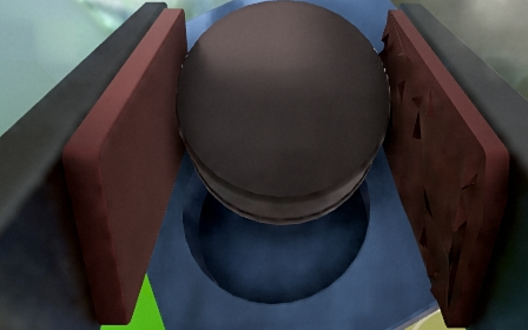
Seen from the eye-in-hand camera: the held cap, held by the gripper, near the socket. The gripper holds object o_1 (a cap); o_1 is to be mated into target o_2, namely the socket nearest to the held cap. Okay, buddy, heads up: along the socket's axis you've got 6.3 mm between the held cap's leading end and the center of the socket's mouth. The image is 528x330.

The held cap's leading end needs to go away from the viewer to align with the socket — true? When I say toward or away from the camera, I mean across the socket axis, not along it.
no

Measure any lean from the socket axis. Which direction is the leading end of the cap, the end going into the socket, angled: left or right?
left

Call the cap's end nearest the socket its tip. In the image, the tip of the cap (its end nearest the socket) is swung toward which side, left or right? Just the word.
left

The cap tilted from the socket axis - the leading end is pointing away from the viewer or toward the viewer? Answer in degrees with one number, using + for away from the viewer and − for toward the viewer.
9

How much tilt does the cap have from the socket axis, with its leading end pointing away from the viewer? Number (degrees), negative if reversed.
9

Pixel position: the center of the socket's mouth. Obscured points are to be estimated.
(274, 202)

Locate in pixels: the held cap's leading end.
(281, 131)

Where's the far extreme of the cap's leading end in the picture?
(258, 52)

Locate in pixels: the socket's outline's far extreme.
(251, 123)

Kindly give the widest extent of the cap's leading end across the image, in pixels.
184 px

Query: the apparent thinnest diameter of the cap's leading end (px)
175 px

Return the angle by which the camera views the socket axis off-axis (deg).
19 degrees

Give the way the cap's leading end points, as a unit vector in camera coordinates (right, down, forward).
[0.00, 0.38, 0.93]

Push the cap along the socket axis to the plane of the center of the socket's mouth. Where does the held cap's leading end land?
(285, 145)

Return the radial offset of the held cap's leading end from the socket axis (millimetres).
11 mm
